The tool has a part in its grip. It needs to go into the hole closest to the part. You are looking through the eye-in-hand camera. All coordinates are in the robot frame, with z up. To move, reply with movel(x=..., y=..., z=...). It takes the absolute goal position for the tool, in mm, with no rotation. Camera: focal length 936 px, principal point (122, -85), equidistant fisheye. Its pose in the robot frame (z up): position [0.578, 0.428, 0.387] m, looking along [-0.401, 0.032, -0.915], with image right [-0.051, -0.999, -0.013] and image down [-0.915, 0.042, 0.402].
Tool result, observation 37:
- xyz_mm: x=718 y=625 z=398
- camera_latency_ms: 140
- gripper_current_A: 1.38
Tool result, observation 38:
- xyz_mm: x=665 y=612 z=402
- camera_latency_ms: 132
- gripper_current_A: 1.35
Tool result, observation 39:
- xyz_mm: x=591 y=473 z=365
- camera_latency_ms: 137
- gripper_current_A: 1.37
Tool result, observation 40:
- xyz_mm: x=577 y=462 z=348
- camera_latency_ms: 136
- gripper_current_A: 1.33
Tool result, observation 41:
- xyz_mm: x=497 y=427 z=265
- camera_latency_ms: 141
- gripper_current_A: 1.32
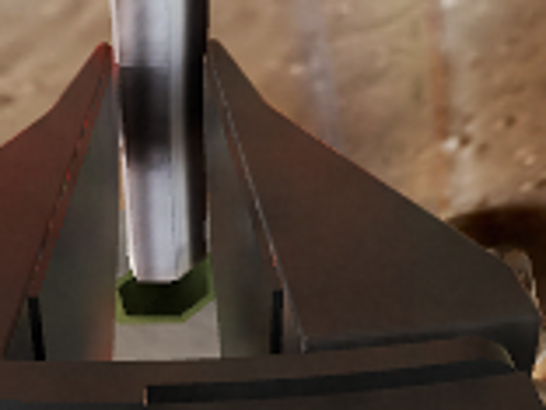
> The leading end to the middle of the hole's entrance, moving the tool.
movel(x=494, y=427, z=268)
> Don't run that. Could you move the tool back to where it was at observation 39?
movel(x=591, y=473, z=365)
